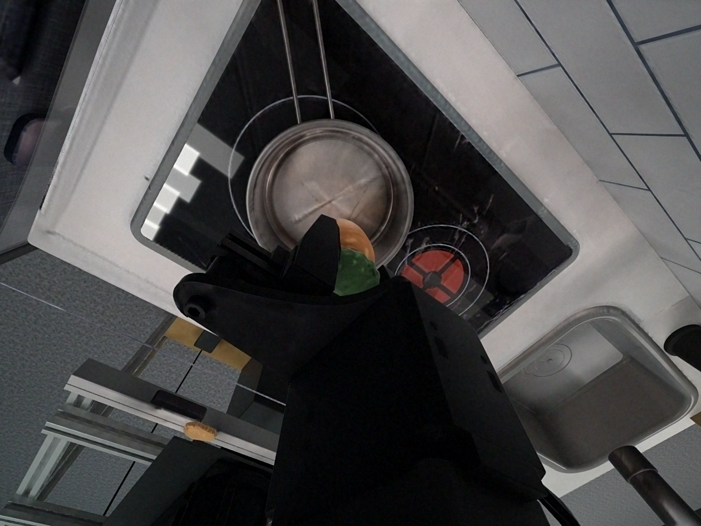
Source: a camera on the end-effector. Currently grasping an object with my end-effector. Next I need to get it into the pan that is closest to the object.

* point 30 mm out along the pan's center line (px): (330, 230)
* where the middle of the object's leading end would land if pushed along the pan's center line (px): (336, 241)
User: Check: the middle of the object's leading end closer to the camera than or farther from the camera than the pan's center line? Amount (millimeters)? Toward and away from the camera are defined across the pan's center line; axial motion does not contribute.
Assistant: 17.9 mm farther
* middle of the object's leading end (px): (337, 250)
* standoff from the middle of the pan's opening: 14.4 mm
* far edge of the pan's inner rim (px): (333, 280)
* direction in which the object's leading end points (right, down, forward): [-0.13, -0.40, 0.91]
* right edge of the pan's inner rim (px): (407, 210)
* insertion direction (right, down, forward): [-0.07, -0.44, 0.90]
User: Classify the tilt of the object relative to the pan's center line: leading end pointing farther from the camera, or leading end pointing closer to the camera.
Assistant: farther
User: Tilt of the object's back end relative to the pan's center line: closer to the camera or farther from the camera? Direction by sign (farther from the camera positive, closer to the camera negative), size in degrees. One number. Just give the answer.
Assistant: -2
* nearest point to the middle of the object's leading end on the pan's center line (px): (330, 220)
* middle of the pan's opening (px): (330, 212)
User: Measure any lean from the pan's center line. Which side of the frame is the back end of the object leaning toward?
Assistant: Right
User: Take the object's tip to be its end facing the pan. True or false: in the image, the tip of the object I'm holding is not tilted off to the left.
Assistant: False
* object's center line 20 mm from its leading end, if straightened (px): (338, 266)
